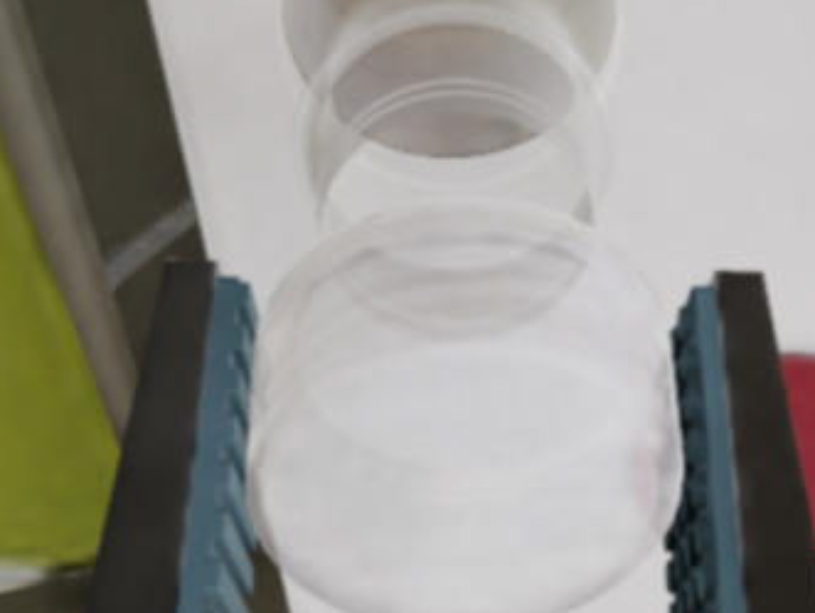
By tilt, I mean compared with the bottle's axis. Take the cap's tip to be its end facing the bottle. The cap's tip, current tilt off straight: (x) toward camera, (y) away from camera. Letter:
x
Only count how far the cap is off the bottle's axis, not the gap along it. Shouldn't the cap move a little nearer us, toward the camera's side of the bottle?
Yes
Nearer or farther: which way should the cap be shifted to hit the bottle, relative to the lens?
Nearer
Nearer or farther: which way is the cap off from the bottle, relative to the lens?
Farther
